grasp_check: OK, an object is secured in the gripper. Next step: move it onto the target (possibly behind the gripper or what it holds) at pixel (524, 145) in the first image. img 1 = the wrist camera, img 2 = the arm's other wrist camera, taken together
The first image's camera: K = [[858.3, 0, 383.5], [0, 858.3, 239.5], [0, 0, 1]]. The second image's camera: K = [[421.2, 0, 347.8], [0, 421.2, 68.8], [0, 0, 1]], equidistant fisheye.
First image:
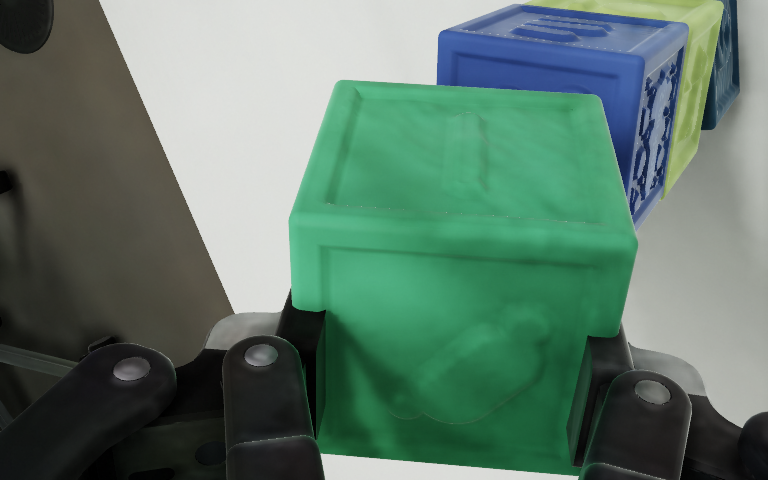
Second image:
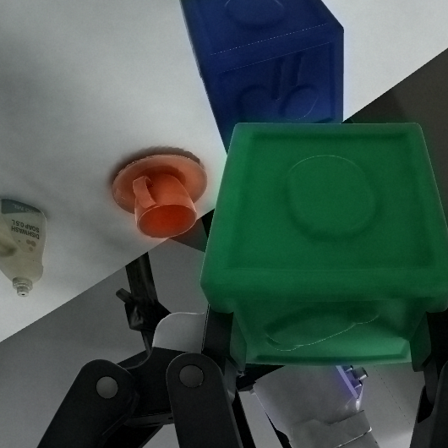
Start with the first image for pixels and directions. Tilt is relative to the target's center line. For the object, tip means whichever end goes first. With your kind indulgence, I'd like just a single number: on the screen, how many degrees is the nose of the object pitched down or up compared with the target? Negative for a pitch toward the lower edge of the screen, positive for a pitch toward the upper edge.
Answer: +9°
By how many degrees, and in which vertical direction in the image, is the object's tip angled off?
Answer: 9° up
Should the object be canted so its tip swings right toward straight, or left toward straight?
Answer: Right
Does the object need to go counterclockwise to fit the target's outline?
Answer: Yes
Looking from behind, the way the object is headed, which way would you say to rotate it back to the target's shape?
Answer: Counterclockwise.
